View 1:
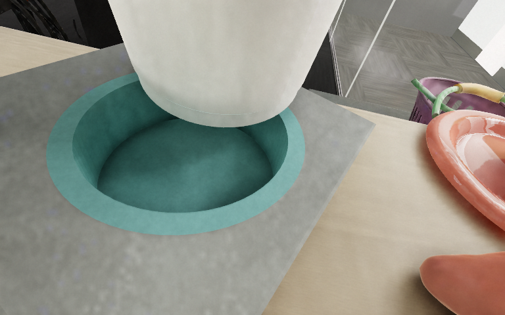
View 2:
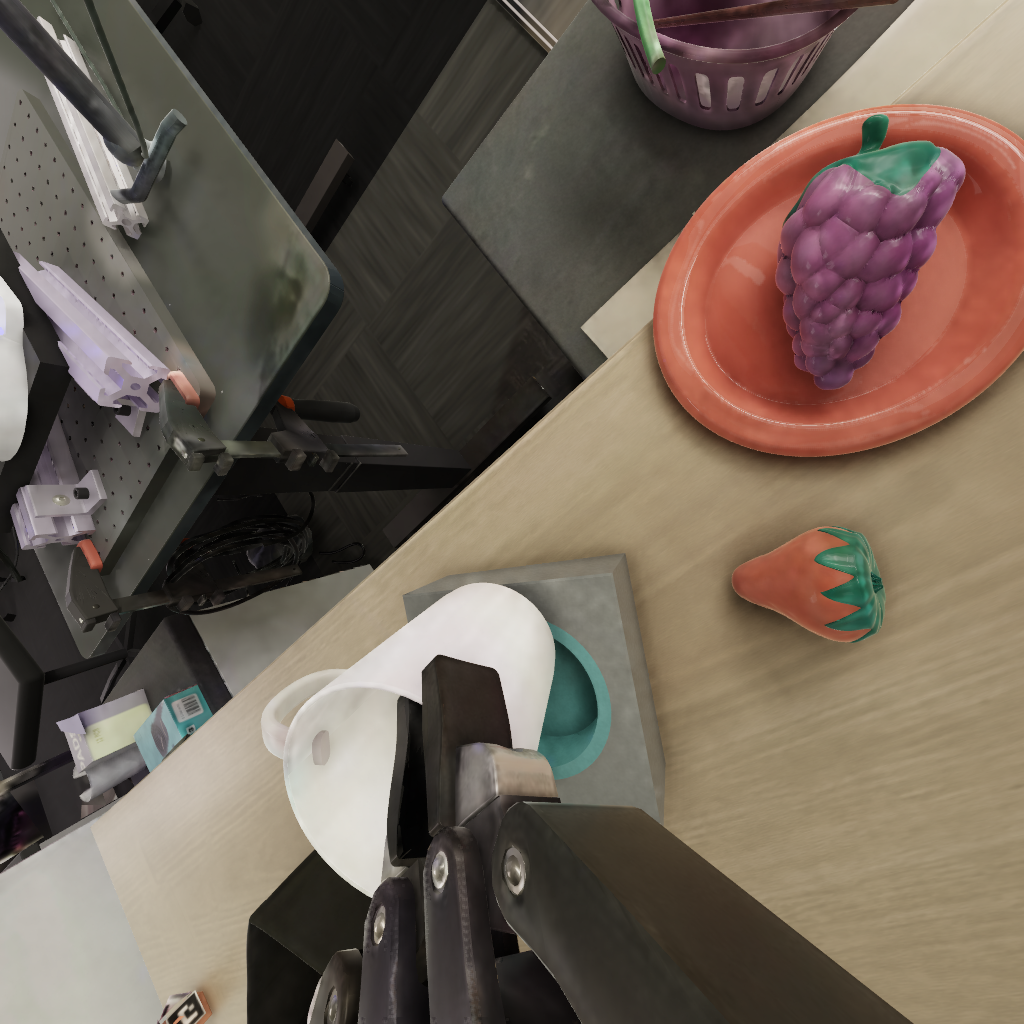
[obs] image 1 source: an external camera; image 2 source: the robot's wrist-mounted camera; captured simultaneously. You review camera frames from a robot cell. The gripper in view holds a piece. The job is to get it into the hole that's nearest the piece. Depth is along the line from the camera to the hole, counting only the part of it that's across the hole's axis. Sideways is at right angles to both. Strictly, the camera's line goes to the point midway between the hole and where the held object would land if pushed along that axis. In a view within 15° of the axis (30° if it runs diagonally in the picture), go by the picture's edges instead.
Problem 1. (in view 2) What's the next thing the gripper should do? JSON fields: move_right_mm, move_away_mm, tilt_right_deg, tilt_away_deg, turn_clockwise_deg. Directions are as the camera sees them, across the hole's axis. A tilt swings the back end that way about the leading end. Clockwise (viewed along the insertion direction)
{"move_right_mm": 29.3, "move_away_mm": 10.9, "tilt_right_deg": -10, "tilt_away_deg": -1, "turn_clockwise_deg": 0}
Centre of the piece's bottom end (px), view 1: (222, 67)
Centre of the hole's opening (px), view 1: (190, 125)
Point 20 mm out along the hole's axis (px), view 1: (189, 72)
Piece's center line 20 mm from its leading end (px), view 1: (226, 19)
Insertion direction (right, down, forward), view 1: [-0.16, 0.67, 0.73]
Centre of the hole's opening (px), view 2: (527, 698)
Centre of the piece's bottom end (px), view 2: (490, 645)
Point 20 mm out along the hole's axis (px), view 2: (511, 722)
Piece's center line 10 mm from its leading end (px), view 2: (483, 657)
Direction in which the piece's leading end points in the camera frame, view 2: [0.27, -0.20, 0.94]
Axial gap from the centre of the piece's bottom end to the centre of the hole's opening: 0.69 cm
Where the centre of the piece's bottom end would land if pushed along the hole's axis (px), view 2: (496, 640)
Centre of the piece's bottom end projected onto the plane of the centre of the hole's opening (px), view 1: (221, 82)
